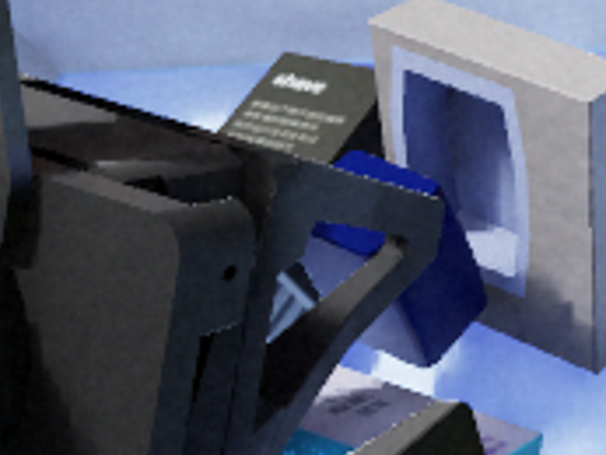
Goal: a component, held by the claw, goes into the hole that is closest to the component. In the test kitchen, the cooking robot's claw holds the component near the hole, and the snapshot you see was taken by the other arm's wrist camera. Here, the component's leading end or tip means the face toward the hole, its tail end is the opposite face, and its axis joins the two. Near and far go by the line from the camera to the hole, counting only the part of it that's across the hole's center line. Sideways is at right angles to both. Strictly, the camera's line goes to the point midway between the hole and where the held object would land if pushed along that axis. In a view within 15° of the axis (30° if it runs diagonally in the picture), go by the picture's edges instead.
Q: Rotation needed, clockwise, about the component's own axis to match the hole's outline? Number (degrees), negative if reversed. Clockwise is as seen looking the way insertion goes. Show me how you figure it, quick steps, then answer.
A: Across its leading end, its midline runs from (378, 206) to (475, 246)
Matched to the hole, that would run from (378, 208) to (474, 245)
So it's rolled about 2° clockwise
=> -2
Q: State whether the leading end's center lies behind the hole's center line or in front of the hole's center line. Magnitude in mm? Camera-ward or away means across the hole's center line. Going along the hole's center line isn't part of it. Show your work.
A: Leading end at (426, 226), hole at (460, 176)
Gap along the axis ≈ 9.4 mm
Pushed straight in, it lands at (454, 207)
Its miss has a component of 23.4 px away from the viewer
Scale that way ≈ 2.42 px/mm
Offset = 23.4 / 2.42 = 9.7 mm
=> behind, 9.7 mm
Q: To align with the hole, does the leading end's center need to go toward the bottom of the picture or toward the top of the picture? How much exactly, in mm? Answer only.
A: up, 5.8 mm
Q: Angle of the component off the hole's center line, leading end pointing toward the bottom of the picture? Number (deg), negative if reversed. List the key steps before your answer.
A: Leading end at (426, 226)
10 mm back along its center line: (397, 256)
If it were straight, that would be at (394, 248)
The difference has a component of 8.8 px toward the bottom of the picture
At about 4.1 px/mm, that's 8.8 / 4.1 = 2.1 mm
Its tail end leans asin(2.1 / 10) = 12° that way, so its leading end points toward the top of the picture
=> -12
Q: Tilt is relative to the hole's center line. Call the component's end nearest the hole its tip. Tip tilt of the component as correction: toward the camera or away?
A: As correction, the tip should be tilted 11° away from the camera.
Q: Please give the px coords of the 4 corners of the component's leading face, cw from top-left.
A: (347, 143), (450, 184), (497, 302), (405, 263)
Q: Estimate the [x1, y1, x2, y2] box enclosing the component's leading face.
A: [347, 143, 497, 302]
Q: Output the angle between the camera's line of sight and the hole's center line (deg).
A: 55°
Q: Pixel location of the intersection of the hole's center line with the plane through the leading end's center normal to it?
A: (431, 195)
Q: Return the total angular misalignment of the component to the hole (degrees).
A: 16°
